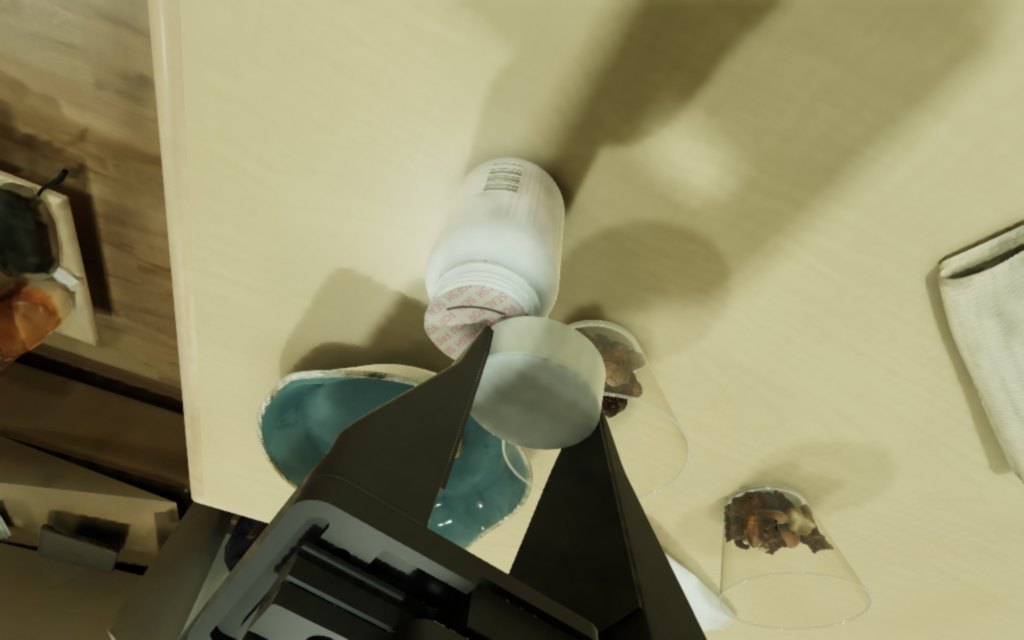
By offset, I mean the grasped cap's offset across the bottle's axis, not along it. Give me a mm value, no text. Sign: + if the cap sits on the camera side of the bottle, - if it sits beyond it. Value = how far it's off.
-6.5

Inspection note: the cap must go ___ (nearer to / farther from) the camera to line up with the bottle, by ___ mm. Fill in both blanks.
Nearer to, 6.5 mm

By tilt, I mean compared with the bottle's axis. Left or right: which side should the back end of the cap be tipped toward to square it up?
Right

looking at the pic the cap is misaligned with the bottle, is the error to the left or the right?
to the right

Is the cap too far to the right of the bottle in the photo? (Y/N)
Y
